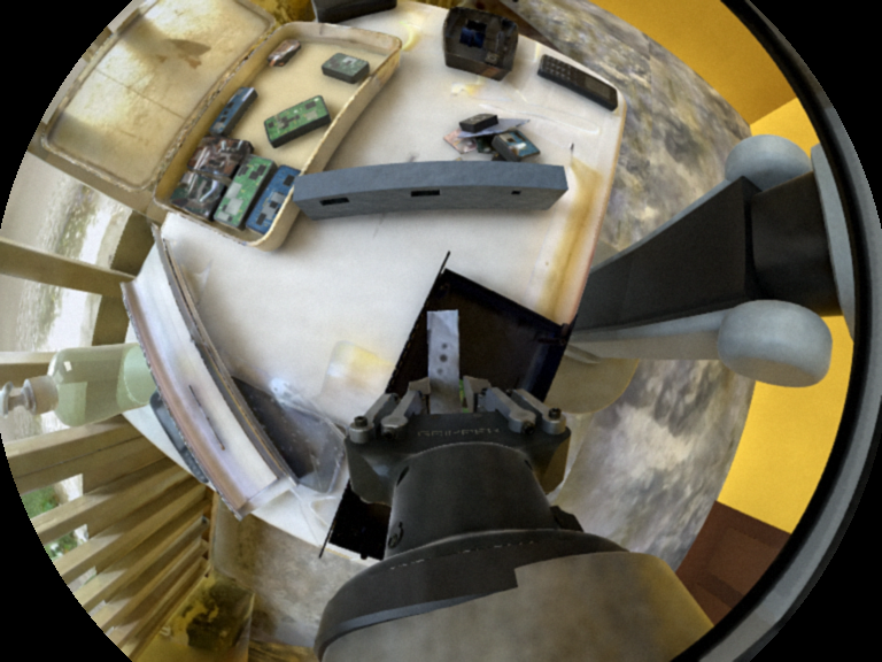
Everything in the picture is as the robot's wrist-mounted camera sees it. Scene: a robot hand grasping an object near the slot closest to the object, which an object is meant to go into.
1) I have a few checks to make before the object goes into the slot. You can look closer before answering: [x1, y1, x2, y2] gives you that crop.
[310, 130, 610, 430]
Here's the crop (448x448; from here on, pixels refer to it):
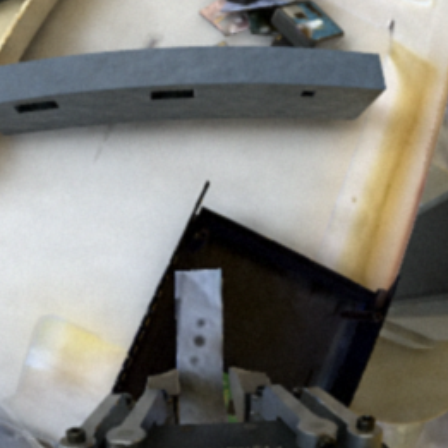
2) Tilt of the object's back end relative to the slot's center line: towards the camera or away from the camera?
Towards
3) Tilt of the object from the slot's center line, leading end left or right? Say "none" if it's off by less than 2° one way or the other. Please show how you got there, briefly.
Leading end at [198, 271]
50 mm back along its center line: [203, 370]
If it were straight, that would be at [204, 369]
The difference has a component of 1.0 px left
At about 2.0 px/mm, that's 1.0 / 2.0 = 0.5 mm
Its back end leans asin(0.5 / 50) = 1° that way, so its leading end points right
Answer: none
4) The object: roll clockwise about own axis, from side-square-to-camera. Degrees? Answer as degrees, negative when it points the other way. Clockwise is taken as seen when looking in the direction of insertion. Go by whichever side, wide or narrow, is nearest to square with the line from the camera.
3
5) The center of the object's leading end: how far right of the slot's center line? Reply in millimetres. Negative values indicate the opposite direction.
8.5
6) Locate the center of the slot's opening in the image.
[172, 94]
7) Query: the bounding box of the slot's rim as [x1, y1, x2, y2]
[149, 89, 195, 99]
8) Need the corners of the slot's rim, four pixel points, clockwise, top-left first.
[149, 91], [195, 89], [194, 97], [150, 99]
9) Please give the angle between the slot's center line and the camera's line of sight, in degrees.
64°
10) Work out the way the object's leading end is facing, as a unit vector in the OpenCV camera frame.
[-0.05, -0.99, 0.11]
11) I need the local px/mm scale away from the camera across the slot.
0.8
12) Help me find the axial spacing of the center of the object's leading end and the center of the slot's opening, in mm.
100.1 mm
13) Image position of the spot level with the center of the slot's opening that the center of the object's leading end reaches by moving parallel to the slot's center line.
[187, 89]
